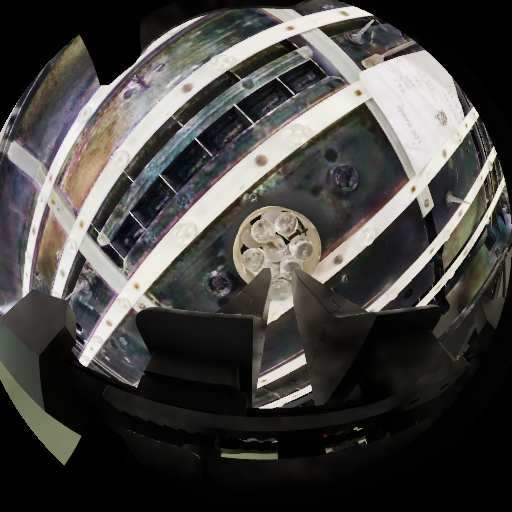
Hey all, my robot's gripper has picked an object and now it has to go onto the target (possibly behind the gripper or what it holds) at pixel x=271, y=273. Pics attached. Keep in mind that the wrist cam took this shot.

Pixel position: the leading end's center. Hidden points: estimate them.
(279, 289)
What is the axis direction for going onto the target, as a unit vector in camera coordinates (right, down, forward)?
[-0.05, -0.35, 0.93]
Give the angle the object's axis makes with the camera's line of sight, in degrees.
35
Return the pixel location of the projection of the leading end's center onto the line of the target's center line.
(274, 285)
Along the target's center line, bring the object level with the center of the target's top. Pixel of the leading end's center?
(275, 276)
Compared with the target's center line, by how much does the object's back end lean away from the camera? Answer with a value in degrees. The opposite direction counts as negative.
2
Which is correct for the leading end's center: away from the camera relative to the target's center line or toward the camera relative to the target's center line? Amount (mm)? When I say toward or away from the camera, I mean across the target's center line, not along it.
3.7 mm away
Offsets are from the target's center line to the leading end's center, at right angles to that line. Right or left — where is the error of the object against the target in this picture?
Right
